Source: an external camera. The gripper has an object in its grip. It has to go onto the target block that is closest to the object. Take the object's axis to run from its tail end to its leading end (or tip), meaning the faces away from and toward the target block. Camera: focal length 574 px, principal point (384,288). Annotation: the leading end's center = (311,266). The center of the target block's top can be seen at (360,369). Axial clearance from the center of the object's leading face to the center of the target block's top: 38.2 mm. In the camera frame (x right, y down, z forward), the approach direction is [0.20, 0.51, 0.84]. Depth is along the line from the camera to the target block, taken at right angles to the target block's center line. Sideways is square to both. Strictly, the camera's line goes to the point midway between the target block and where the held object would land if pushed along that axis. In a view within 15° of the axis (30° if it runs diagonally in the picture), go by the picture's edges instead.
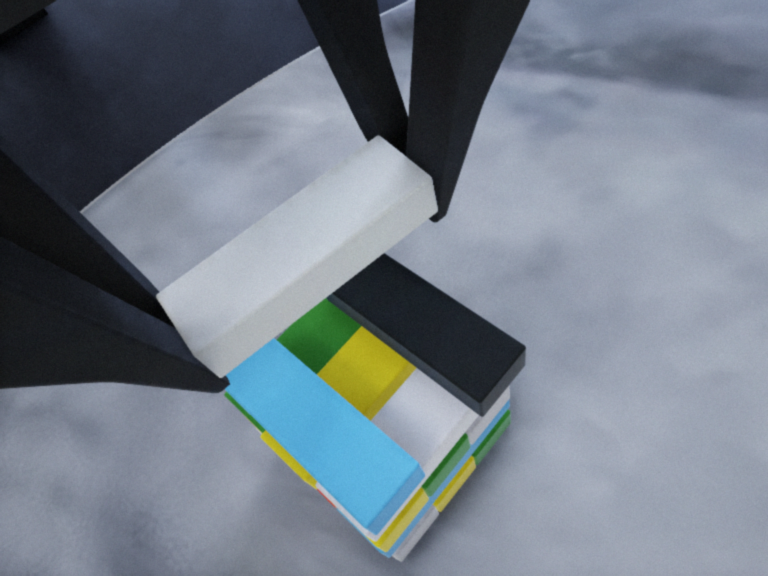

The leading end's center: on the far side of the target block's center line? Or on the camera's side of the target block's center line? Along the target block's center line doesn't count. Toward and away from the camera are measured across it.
Far side
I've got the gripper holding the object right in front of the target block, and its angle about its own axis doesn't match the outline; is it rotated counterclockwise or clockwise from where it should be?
It's rotated 9° clockwise from where it should be.
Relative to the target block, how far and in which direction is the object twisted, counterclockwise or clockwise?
It's twisted 9° clockwise.
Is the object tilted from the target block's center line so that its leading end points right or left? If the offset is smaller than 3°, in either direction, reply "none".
none
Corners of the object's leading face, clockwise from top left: (182,321), (388,169), (439,211), (221,380)
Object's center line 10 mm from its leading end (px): (294,235)
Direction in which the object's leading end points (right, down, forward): [0.20, 0.51, 0.84]
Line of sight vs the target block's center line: 27°
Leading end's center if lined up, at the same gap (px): (312,290)
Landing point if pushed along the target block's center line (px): (358,349)
